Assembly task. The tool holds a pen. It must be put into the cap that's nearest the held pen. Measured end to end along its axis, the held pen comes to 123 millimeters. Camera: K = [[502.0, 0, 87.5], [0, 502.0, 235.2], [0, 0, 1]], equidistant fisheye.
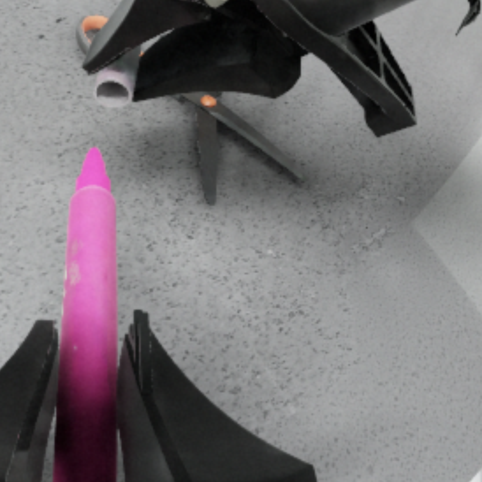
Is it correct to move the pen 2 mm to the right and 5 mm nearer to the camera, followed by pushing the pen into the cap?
No. Tilt the pen's tail end 8° to the left and 8° further from the camera, pivoting on its leading end. Then make that move, and slide it straight in.
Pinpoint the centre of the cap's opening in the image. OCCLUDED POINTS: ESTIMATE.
(112, 93)
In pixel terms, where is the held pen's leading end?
(94, 148)
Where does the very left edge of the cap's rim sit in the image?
(96, 90)
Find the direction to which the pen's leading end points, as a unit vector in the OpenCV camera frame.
[0.03, -0.80, 0.61]
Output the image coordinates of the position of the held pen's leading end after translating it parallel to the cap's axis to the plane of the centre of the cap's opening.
(105, 100)
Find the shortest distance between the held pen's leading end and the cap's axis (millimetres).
5
